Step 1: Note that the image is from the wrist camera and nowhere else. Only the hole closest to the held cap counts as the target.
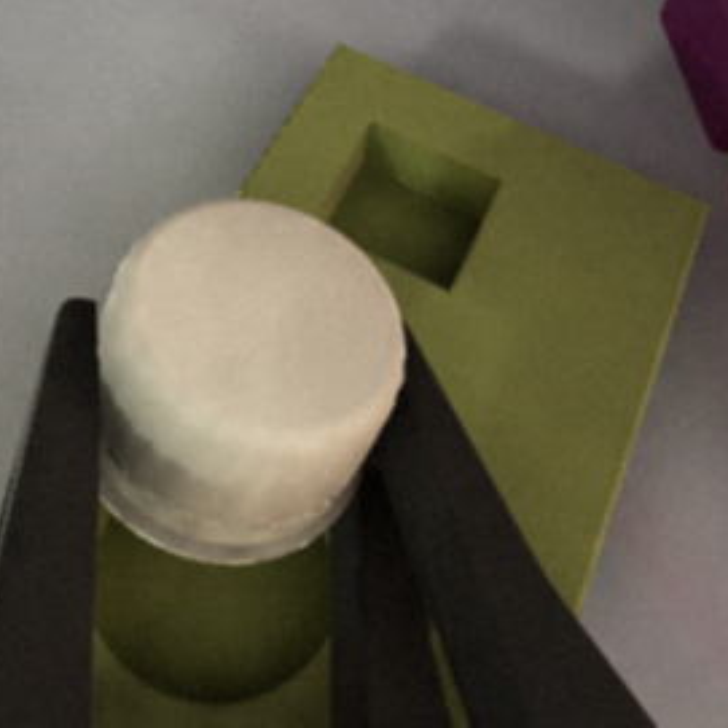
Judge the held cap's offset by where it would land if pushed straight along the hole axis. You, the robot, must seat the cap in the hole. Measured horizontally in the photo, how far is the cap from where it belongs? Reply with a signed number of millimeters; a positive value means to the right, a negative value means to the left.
-2 mm
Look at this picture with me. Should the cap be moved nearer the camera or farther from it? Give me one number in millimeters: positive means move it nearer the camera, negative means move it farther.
+5 mm
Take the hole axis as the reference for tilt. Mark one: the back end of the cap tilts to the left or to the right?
right
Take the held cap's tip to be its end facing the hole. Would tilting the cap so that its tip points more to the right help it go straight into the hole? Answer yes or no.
yes
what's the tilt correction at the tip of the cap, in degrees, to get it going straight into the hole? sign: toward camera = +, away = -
-9°
